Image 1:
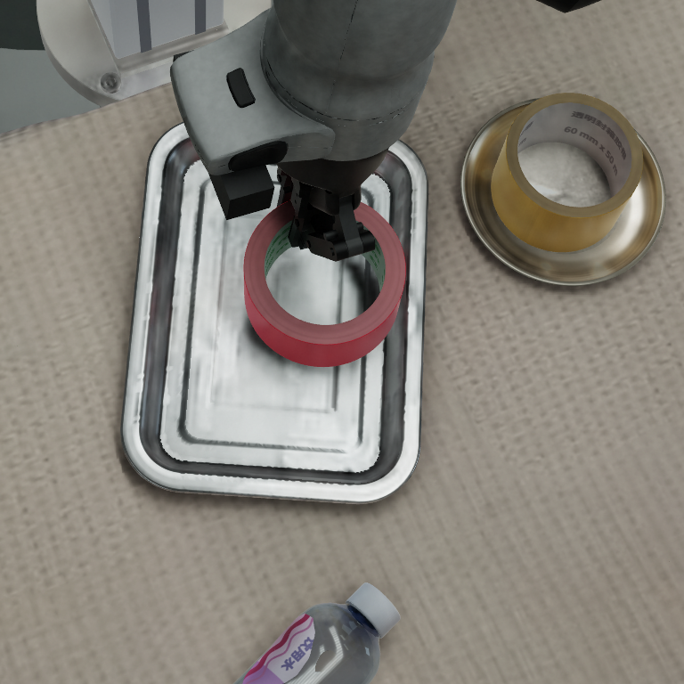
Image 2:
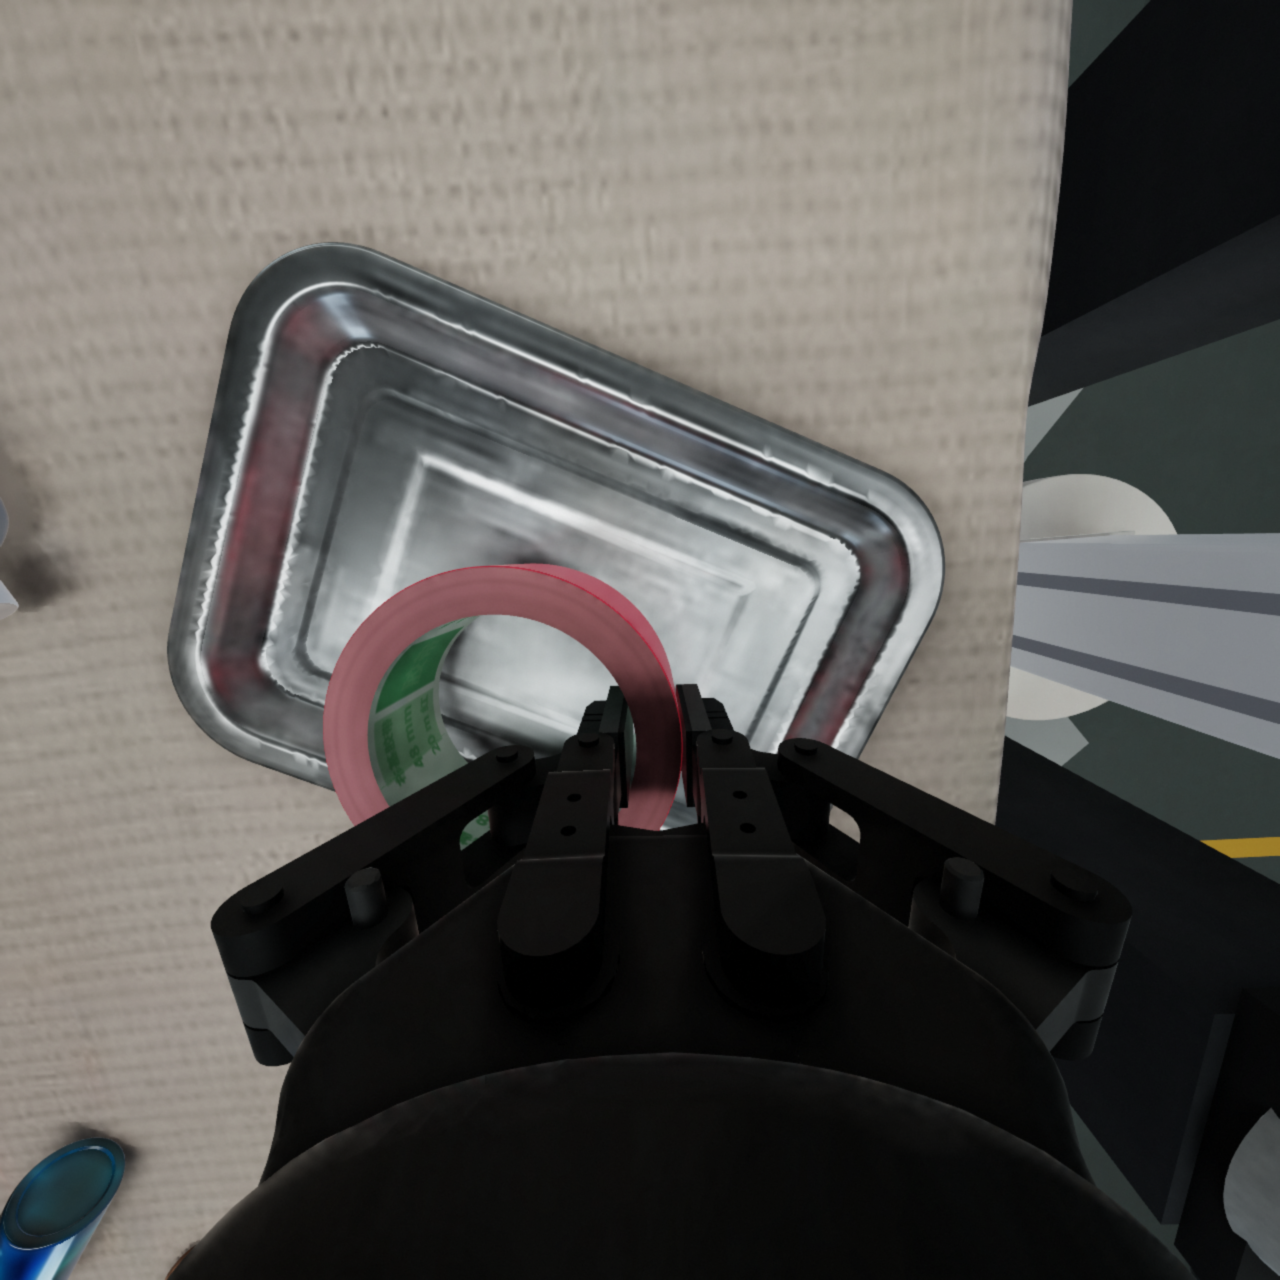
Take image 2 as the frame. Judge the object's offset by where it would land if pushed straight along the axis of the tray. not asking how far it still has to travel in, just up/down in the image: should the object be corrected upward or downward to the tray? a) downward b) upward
b
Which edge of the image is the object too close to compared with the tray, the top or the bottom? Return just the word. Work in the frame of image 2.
bottom
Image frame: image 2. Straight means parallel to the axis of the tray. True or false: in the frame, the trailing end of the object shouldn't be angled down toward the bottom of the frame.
False
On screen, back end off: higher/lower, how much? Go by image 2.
Higher, 2°
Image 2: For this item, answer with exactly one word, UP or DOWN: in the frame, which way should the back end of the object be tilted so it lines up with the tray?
DOWN
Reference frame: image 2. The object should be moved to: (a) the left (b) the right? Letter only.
b
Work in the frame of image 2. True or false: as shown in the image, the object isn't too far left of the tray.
False
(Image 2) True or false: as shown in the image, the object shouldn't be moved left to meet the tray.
True
